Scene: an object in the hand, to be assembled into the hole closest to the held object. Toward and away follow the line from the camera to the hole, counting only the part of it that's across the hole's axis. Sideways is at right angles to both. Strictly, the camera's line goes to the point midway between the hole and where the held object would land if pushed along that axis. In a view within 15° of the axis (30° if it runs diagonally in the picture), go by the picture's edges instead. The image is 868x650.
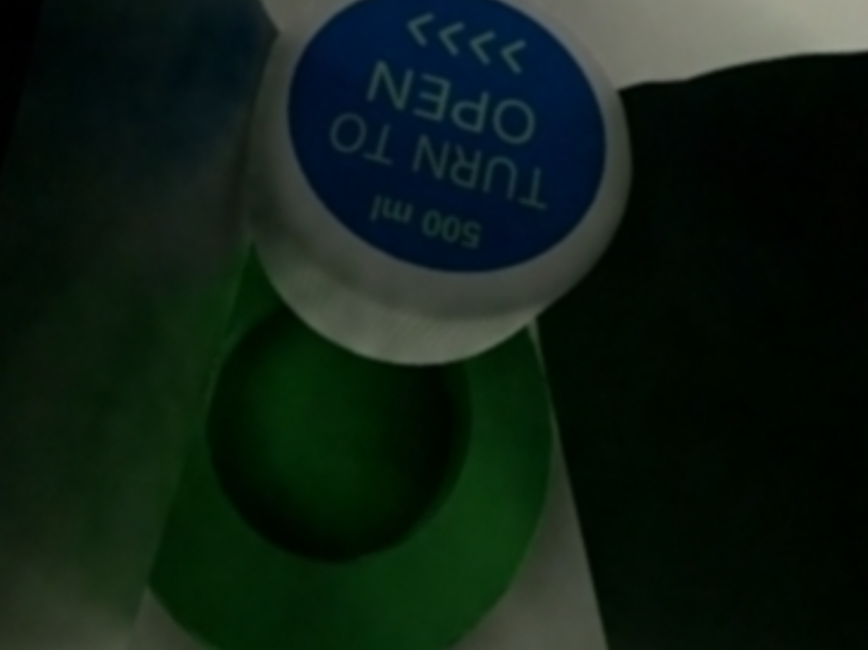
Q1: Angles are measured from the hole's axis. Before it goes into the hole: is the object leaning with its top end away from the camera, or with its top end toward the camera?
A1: toward
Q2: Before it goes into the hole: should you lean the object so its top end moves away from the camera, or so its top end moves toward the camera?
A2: away
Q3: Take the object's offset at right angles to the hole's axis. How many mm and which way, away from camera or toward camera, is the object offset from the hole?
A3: 12.4 mm away from the camera.
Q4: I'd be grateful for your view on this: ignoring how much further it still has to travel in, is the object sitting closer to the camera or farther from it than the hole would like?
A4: farther
